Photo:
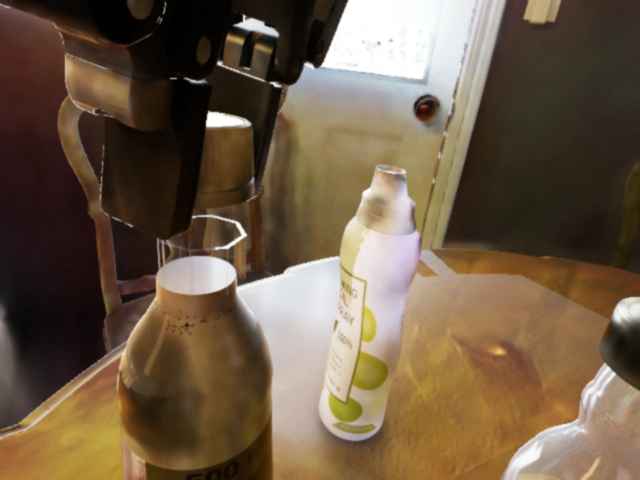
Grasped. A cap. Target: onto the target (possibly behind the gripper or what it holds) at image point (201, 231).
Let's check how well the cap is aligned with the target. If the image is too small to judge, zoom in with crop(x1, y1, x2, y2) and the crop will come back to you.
crop(90, 120, 300, 330)
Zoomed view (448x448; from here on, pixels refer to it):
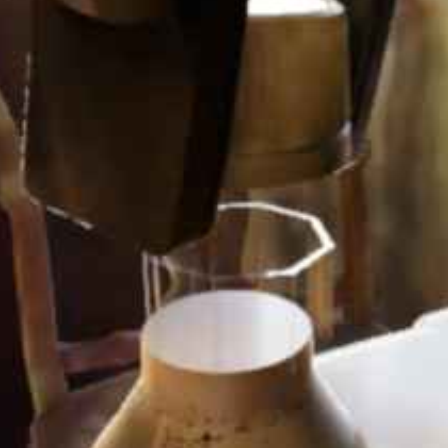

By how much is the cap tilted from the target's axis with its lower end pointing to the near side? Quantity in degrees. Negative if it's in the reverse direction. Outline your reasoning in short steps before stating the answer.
If it were straight, the cap would be seen about 72° from end-on
It's seen about 73° from end-on
Its rear end leans 73 - 72 = 1° to the far side, so its lower end points to the near side
Answer: +1

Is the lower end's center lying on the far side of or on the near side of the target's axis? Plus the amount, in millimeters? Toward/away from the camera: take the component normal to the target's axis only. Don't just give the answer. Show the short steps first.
Lower end at [225, 148], target at [238, 237]
Gap along the axis ≈ 15.2 mm
Pushed straight on, it lands at [228, 249]
Its miss has a component of 11.6 px to the near side
Scale that way ≈ 2.85 px/mm
Offset = 11.6 / 2.85 = 4.1 mm
Answer: 4.1 mm to the near side

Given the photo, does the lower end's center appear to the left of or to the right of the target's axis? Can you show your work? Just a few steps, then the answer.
Lower end at [225, 148], target at [238, 237]
Gap along the axis ≈ 15.2 mm
Pushed straight on, it lands at [228, 249]
Its miss has a component of 10.5 px left
Scale that way ≈ 7.17 px/mm
Offset = 10.5 / 7.17 = 1.5 mm
Answer: left

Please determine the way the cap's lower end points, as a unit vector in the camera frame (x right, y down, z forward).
[-0.09, 0.91, 0.40]
